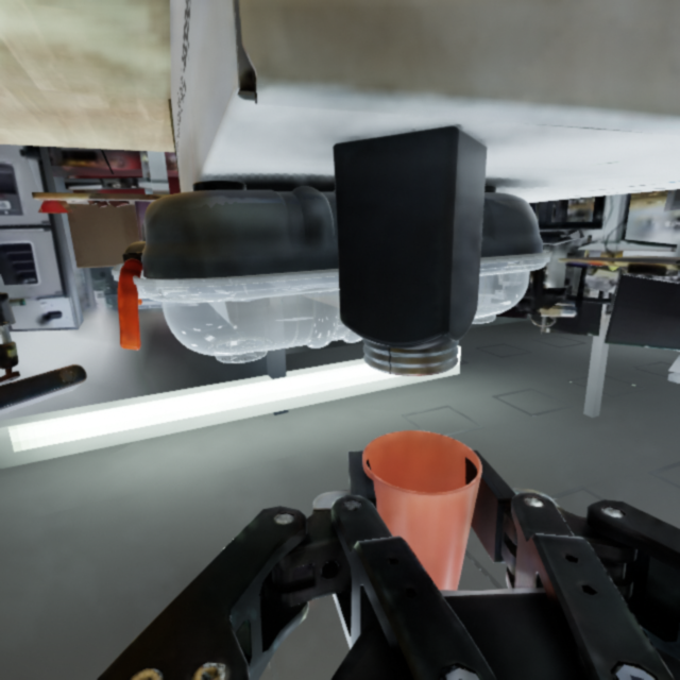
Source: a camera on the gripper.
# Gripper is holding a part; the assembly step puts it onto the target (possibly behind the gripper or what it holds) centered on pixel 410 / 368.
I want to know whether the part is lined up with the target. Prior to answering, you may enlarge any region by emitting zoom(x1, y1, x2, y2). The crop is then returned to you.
zoom(280, 300, 580, 600)
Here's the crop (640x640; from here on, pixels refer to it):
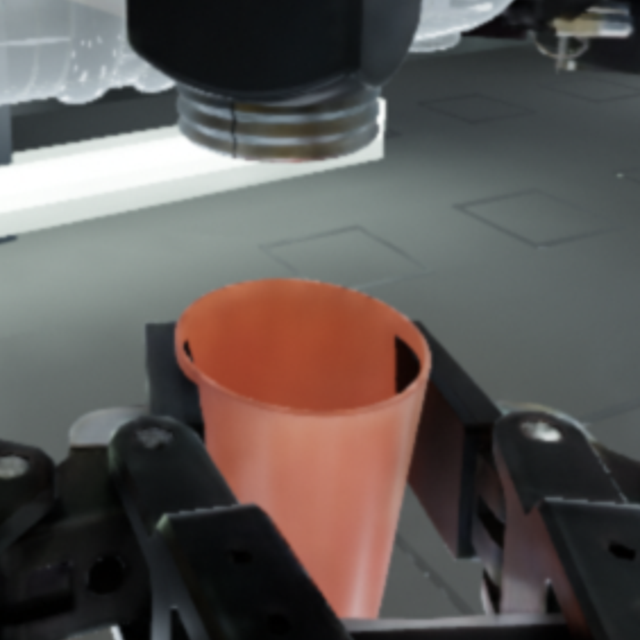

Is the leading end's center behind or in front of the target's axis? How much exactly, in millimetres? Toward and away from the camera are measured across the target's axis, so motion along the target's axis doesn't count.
in front, 2.0 mm

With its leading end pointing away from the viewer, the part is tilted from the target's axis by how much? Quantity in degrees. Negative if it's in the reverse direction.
0

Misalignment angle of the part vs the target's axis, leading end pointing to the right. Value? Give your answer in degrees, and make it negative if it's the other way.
1

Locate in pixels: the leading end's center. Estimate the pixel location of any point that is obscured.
(300, 334)

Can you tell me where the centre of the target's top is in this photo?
(278, 146)

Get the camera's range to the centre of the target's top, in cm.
14.1 cm

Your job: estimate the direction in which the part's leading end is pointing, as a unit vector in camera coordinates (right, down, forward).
[-0.01, -0.97, -0.25]

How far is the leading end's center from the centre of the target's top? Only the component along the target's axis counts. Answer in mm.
31.2 mm

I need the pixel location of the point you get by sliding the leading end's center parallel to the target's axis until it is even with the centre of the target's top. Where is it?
(304, 151)
